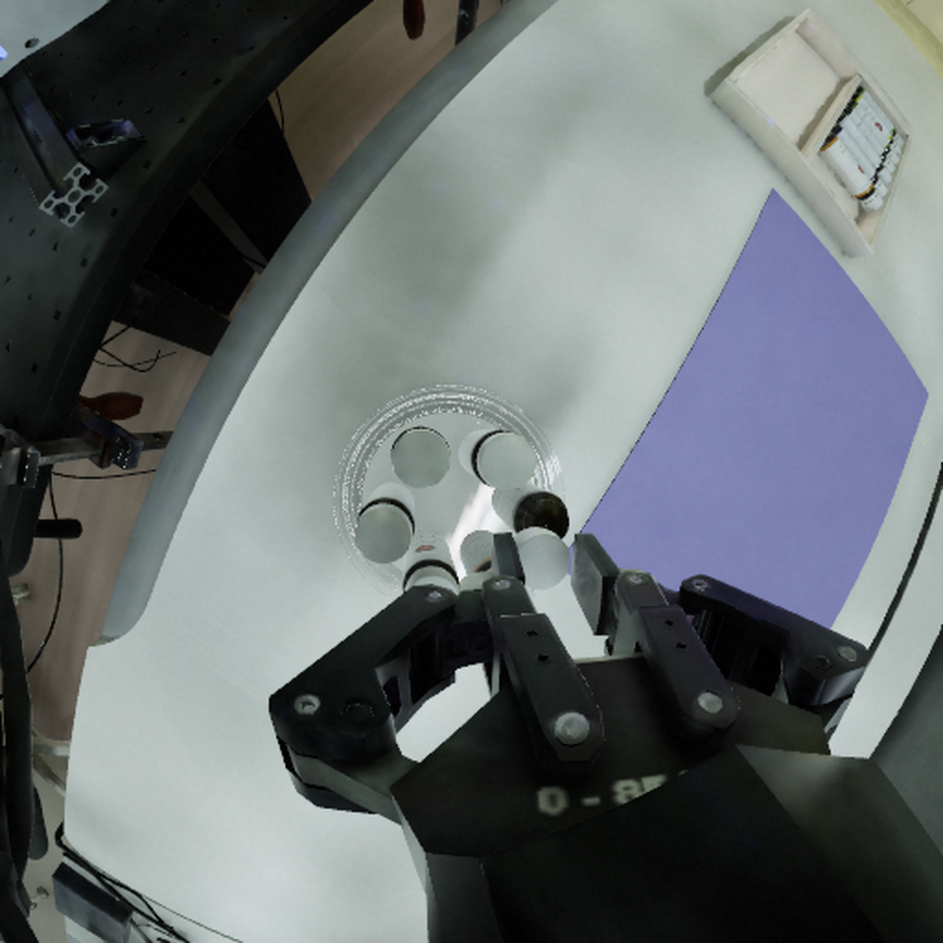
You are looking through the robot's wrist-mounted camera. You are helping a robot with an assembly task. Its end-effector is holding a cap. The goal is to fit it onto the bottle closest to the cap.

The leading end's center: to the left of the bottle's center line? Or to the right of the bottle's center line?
Left
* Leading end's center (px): [533, 553]
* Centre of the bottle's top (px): [547, 524]
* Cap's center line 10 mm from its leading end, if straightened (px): [540, 560]
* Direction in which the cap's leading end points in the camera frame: [-0.12, -0.09, 0.99]

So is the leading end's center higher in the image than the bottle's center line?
No

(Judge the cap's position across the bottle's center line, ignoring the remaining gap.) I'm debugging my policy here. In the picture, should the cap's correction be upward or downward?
Upward
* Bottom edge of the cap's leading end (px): [532, 578]
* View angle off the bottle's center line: 20°

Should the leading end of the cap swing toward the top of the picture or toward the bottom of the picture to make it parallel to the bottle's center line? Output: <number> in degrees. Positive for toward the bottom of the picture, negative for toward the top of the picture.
0
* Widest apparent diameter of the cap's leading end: 54 px
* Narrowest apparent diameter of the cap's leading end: 49 px
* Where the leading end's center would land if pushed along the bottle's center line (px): [528, 548]
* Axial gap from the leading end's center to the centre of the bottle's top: 8.0 mm
